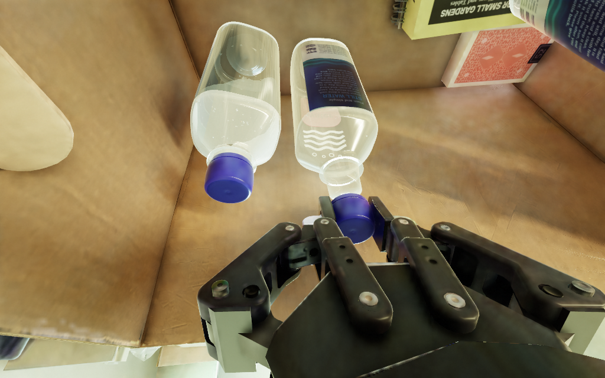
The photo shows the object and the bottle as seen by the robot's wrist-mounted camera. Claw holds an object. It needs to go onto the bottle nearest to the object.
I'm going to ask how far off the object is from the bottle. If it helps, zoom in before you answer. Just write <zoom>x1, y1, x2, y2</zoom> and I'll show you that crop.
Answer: <zoom>290, 160, 390, 260</zoom>
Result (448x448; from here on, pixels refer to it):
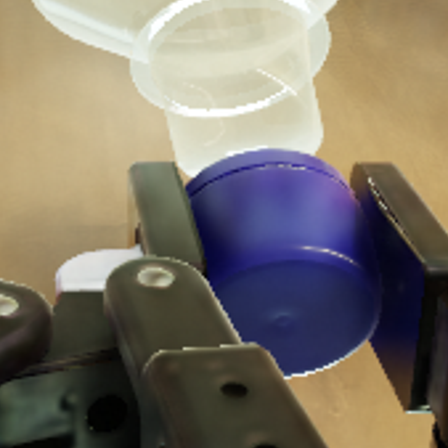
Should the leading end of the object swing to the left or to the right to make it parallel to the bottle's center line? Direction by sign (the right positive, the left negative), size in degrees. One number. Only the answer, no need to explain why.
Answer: 0
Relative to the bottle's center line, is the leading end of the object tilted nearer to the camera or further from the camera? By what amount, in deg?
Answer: further, 14 deg
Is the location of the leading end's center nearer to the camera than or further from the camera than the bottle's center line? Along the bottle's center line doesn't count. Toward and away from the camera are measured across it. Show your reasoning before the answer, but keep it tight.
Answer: Leading end at (260, 213), bottle at (248, 146)
Gap along the axis ≈ 8.7 mm
Pushed straight on, it lands at (250, 167)
Its miss has a component of 21.5 px further from the camera
Scale that way ≈ 3.46 px/mm
Offset = 21.5 / 3.46 = 6.2 mm
Answer: further
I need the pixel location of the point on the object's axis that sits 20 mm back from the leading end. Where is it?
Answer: (281, 312)
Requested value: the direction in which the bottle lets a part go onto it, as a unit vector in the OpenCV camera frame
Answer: [-0.07, -0.80, 0.59]
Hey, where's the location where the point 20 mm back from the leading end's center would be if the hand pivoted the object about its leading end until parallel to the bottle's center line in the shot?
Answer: (285, 330)
